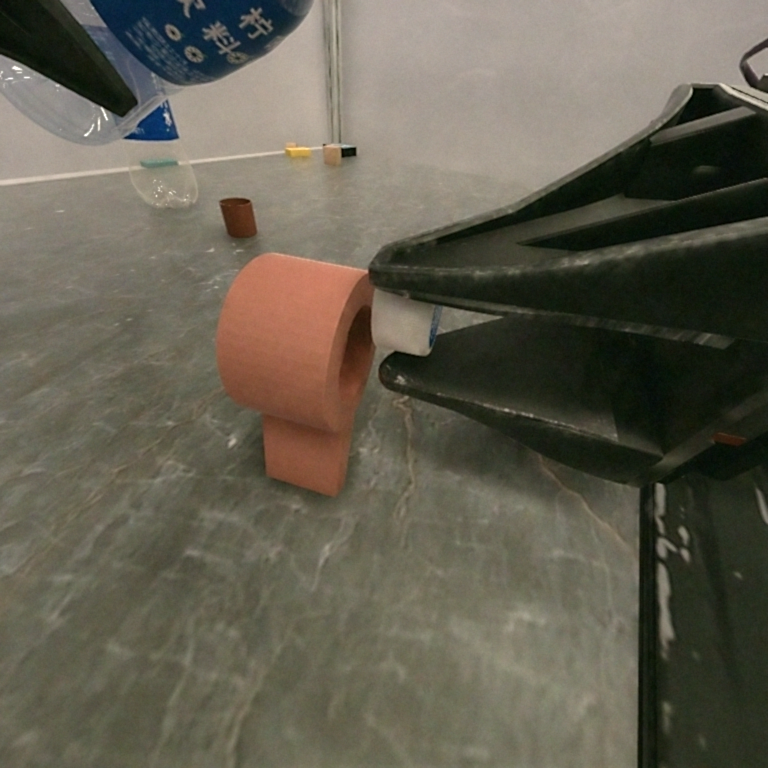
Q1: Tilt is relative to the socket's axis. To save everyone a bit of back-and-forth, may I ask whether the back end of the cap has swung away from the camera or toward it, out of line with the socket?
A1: Toward
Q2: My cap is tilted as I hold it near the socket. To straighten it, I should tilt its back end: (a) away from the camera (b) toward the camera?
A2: a
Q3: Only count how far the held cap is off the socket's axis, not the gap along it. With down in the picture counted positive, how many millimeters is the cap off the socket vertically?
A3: -19.2 mm
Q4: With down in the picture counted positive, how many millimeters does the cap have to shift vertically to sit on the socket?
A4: 19.2 mm
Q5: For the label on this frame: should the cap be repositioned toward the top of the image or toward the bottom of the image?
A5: Bottom
